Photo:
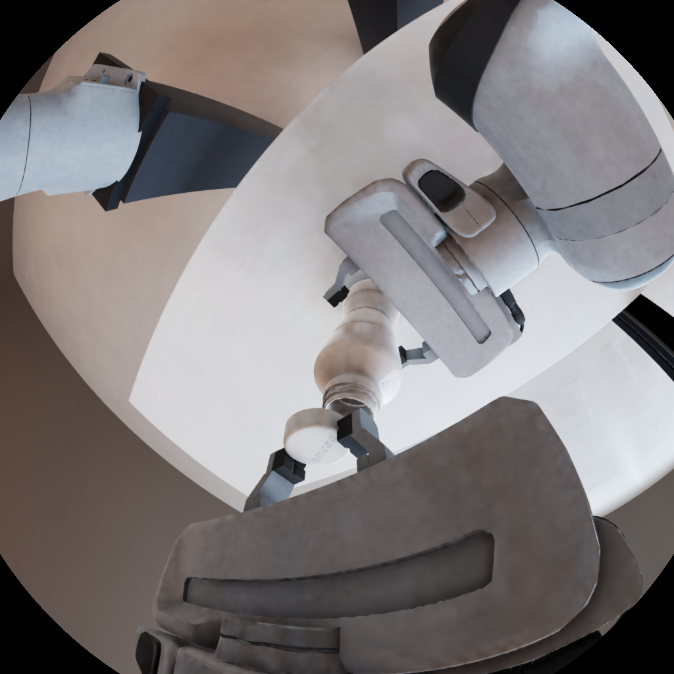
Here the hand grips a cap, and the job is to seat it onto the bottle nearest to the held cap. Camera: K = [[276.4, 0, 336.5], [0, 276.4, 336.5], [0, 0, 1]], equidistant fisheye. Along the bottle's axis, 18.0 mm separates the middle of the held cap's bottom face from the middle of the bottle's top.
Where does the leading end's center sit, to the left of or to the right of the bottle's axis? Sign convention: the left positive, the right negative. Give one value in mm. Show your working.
Leading end at (317, 430), bottle at (348, 416)
Gap along the axis ≈ 18.0 mm
Pushed straight on, it lands at (324, 409)
Its miss has a component of 25.0 px to the left
Scale that way ≈ 1.59 px/mm
Offset = 25.0 / 1.59 = 15.7 mm
Answer: 15.7
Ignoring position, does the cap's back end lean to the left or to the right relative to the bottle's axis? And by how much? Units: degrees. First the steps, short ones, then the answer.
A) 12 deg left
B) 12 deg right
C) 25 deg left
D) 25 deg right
Leading end at (317, 430)
10 mm back along its center line: (317, 443)
If it were straight, that would be at (313, 443)
The difference has a component of 3.7 px to the right
At about 1.79 px/mm, that's 3.7 / 1.79 = 2.1 mm
Its back end leans asin(2.1 / 10) = 12° that way, so its leading end points to the left
Answer: B
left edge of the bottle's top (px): (323, 409)
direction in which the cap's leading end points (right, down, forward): [-0.03, -0.48, 0.88]
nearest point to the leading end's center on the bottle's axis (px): (344, 437)
